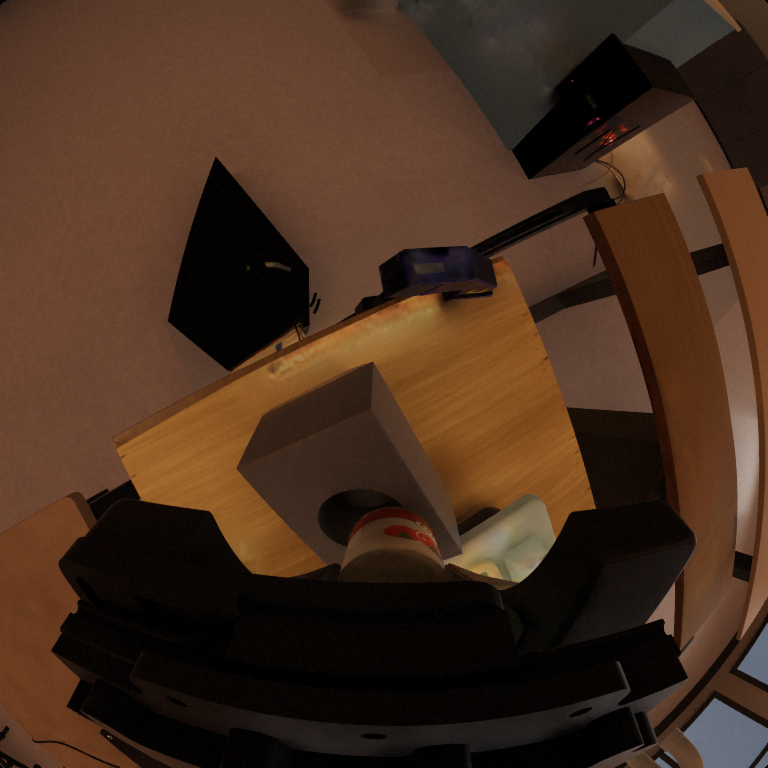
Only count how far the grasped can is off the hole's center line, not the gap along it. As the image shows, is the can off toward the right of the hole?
Yes
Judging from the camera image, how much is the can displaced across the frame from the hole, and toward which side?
15.5 mm toward the right
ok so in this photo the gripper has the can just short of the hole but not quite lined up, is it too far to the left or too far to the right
too far to the right
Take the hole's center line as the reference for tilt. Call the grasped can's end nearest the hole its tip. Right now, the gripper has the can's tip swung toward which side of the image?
Right
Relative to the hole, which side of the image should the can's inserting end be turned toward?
Left
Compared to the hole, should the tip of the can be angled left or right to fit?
Left.
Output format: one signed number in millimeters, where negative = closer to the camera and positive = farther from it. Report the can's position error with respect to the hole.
5.8
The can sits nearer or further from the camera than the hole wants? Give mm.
Further, 5.8 mm.
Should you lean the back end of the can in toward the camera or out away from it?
away
